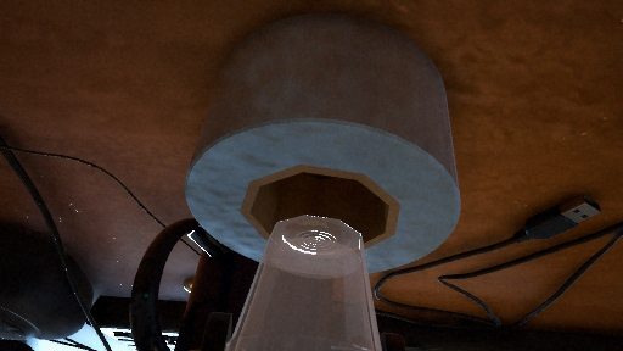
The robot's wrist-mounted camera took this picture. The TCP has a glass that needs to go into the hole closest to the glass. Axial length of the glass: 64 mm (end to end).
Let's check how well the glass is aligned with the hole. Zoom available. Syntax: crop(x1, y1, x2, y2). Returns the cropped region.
crop(190, 41, 500, 351)
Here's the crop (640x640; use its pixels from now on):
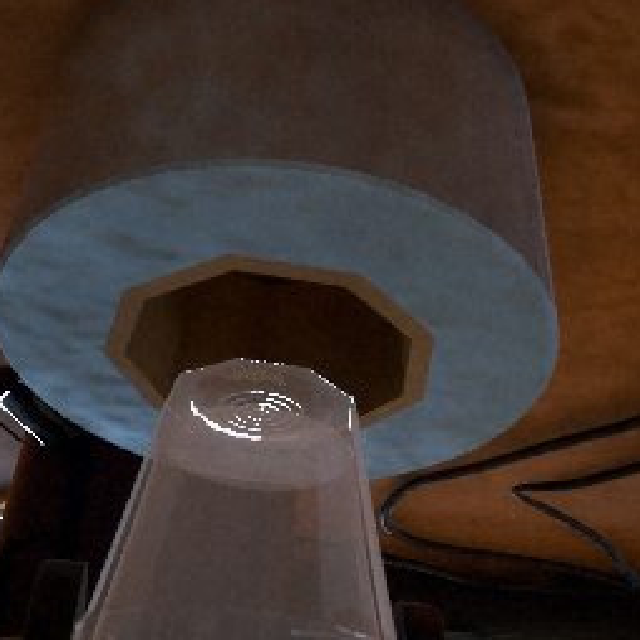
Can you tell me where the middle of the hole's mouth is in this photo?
(267,361)
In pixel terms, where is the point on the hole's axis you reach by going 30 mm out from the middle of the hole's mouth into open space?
(251,535)
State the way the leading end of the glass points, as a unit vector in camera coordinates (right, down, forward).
[0.09, -0.81, 0.58]
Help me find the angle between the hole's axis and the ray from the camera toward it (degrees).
57°
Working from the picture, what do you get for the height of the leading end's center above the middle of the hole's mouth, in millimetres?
1.8 mm
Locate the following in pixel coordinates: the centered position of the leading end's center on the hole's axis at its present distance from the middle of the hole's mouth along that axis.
(267,370)
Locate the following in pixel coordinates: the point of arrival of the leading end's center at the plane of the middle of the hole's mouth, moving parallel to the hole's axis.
(261,397)
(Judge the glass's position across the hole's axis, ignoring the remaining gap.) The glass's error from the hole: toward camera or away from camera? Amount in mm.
Away from camera, 11.8 mm.
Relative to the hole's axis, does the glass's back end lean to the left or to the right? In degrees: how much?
0°
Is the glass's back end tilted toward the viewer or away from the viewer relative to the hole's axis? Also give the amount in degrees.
Away, 2°
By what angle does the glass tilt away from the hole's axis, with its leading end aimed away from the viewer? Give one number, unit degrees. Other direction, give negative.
-2
